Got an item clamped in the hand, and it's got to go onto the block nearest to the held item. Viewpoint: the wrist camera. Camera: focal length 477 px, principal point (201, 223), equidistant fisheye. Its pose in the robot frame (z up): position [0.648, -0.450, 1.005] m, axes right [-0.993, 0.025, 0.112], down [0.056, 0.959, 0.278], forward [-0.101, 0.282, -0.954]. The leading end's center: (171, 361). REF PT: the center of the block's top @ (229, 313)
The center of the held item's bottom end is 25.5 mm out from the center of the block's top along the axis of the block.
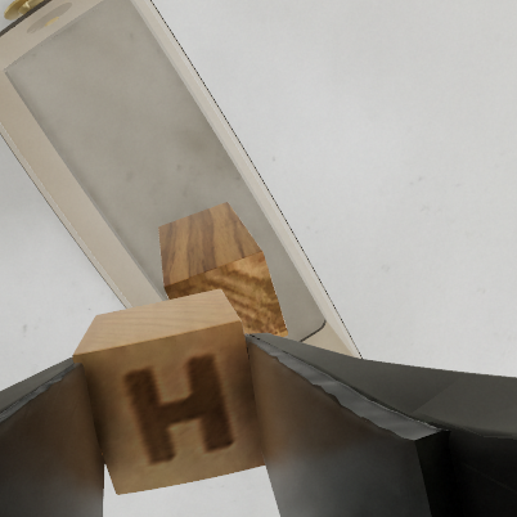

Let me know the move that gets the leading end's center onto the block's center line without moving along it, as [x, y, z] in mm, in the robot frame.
[-17.8, 1.5, 0.0]

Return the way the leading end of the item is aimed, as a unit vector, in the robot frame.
[-0.03, 0.23, -0.97]

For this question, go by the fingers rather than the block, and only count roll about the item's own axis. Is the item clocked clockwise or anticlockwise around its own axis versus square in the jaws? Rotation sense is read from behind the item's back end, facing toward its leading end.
Anticlockwise

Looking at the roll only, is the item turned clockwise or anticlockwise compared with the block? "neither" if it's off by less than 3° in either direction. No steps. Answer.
Clockwise

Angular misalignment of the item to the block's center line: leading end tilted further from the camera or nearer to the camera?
Further

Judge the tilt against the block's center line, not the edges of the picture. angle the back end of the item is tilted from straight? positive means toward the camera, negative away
+13.6°

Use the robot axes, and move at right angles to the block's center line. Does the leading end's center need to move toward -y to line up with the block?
No

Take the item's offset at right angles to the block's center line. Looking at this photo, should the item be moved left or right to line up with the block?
It should be moved right.

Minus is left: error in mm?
-17.2 mm

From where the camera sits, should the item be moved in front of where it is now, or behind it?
behind

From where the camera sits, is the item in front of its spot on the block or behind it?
in front

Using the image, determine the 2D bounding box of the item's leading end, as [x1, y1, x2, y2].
[94, 287, 245, 428]

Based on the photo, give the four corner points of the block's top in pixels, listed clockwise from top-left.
(162, 286), (263, 250), (289, 335), (197, 369)

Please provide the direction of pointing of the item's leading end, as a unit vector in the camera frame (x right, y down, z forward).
[-0.08, -0.05, 1.00]

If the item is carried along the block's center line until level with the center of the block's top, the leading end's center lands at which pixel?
(166, 312)
